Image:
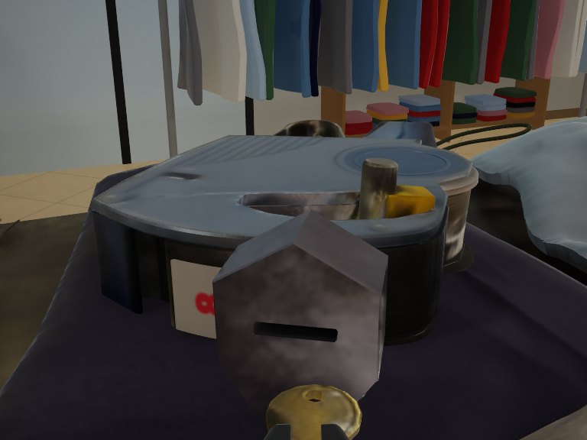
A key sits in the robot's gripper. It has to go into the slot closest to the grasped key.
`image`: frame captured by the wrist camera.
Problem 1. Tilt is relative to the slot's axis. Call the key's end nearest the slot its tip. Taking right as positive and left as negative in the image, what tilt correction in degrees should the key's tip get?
9°
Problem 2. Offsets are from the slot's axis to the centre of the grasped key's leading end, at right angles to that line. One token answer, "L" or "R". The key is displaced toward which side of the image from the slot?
R
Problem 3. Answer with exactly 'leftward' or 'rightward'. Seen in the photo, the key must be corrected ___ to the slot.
leftward
